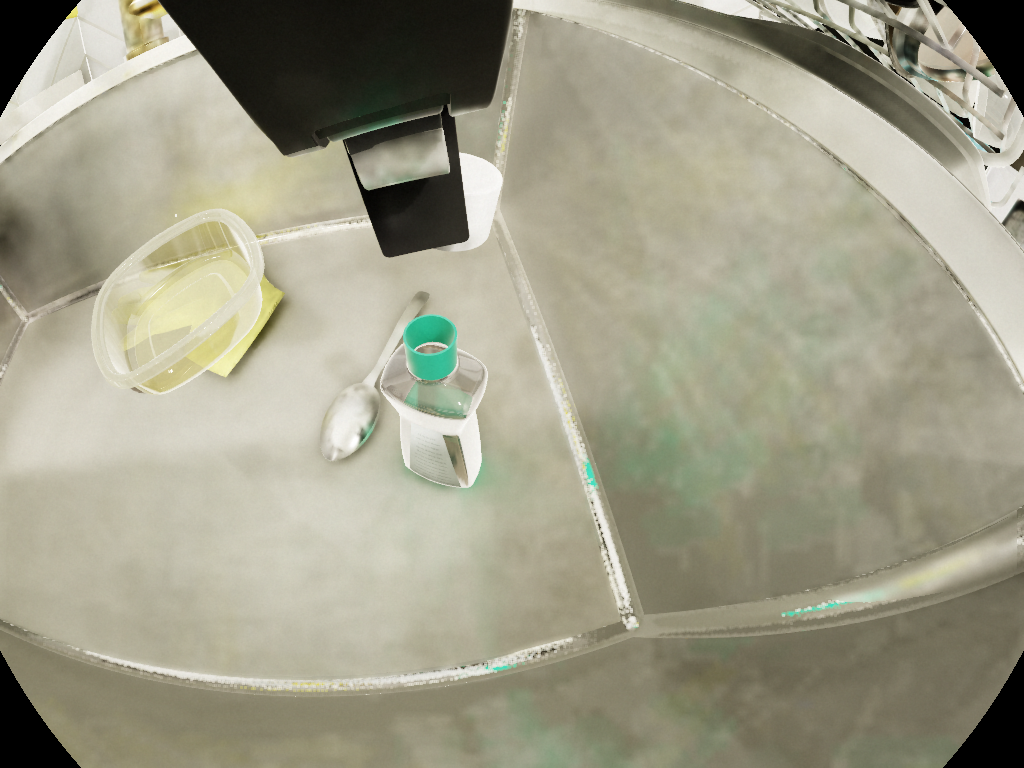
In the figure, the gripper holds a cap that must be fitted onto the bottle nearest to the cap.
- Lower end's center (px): [448, 225]
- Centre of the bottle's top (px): [429, 334]
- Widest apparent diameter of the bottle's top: 54 px
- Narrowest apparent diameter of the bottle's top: 41 px
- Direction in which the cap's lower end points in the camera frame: [-0.24, 0.53, 0.82]
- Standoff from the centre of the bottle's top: 48.3 mm
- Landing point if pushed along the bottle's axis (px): [449, 337]
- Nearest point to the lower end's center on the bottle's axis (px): [423, 223]
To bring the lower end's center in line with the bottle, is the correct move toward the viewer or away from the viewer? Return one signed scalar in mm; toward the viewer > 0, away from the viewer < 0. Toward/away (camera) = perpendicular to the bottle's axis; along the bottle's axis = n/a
-2.0
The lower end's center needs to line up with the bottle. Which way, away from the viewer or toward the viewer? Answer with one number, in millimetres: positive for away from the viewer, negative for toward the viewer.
2.0
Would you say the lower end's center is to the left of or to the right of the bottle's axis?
Right
